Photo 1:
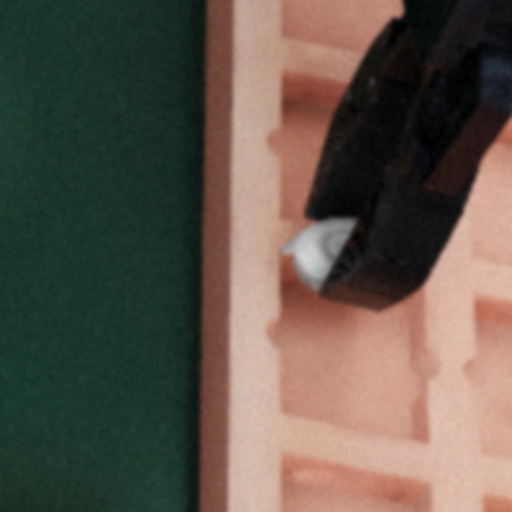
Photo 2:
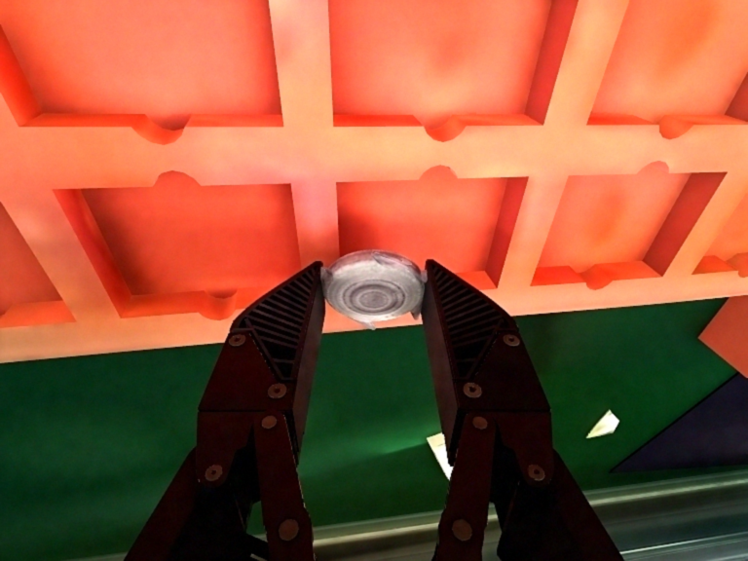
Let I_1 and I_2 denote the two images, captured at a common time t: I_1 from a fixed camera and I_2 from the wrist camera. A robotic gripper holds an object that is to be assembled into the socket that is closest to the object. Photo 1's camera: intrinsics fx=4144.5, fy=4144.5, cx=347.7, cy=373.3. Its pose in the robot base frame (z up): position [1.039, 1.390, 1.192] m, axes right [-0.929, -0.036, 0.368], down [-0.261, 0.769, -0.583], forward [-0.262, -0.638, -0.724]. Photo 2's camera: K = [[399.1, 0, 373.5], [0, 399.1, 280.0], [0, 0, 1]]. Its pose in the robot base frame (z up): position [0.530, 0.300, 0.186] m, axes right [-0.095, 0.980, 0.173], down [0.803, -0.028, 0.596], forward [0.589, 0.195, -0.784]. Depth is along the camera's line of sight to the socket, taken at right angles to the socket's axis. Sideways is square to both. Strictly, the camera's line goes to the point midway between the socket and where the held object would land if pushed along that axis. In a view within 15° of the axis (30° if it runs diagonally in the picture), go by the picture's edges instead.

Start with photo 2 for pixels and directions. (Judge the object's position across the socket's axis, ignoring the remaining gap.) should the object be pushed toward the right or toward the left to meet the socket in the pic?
toward the right

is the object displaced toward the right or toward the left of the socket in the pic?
toward the left

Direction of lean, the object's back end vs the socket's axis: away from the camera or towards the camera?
Away

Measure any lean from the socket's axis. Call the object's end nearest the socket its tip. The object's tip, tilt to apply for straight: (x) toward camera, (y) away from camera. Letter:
y
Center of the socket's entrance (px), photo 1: (353, 347)
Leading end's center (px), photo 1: (346, 267)
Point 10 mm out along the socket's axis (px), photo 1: (363, 332)
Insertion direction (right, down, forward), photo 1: [-0.37, 0.58, 0.72]
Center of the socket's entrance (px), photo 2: (427, 242)
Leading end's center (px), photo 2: (373, 279)
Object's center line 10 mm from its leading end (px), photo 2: (373, 299)
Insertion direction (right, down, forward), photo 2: [-0.17, -0.60, 0.78]
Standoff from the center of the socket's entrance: 14.1 mm
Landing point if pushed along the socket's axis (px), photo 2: (368, 261)
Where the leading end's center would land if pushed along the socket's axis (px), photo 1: (332, 289)

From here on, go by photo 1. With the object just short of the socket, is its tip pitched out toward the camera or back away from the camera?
Out toward the camera

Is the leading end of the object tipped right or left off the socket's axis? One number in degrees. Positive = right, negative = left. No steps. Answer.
+18

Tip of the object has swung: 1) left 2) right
2

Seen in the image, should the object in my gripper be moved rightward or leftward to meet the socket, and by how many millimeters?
Rightward, 18.8 mm

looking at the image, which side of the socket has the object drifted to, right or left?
left
